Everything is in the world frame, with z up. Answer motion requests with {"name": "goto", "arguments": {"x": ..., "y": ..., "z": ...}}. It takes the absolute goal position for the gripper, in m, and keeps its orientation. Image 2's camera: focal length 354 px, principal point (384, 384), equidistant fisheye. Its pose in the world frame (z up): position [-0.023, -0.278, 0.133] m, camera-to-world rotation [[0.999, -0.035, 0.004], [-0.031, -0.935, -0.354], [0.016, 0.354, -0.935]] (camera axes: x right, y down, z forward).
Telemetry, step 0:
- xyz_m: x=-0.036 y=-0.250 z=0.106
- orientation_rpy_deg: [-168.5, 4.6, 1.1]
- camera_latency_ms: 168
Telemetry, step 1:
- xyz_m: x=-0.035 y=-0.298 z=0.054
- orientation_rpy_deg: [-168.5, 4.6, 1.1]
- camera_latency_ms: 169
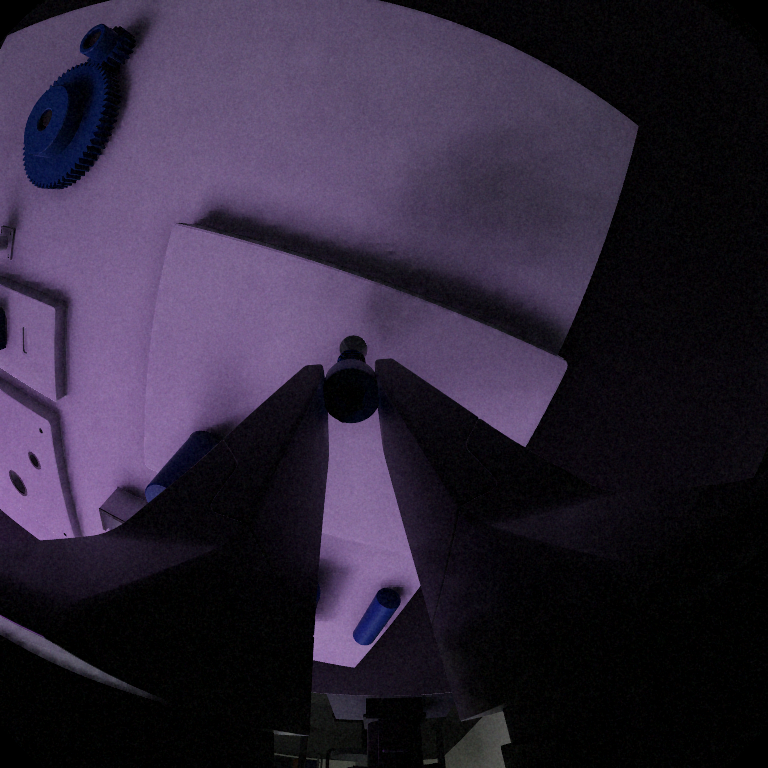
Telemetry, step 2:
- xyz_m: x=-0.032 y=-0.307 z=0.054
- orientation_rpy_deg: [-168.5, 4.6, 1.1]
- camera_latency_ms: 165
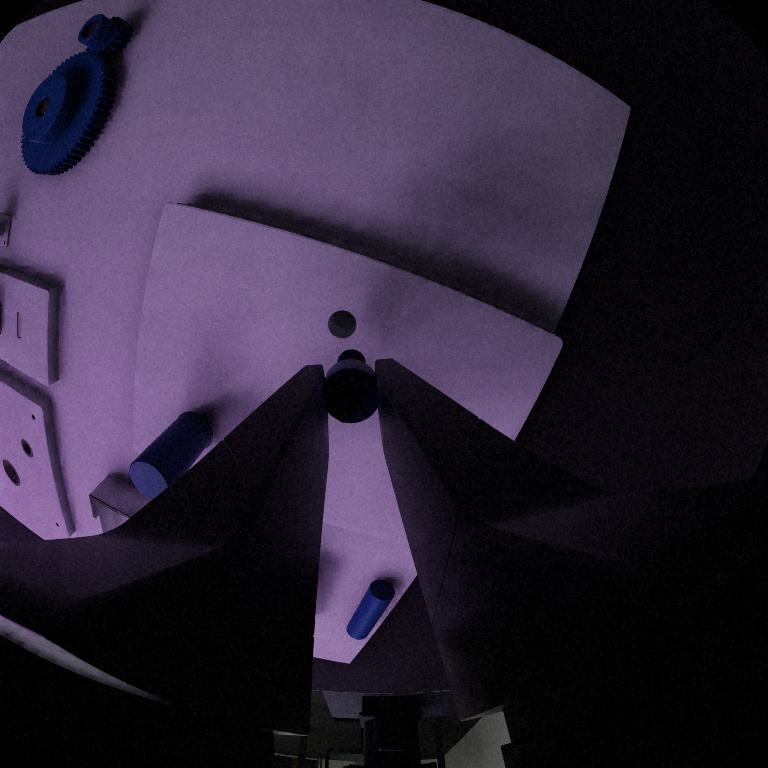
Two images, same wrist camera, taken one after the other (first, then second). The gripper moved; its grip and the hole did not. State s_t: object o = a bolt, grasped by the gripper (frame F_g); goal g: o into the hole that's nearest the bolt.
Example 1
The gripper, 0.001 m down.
{"name": "goto", "arguments": {"x": -0.032, "y": -0.307, "z": 0.053}}
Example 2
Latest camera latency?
165 ms
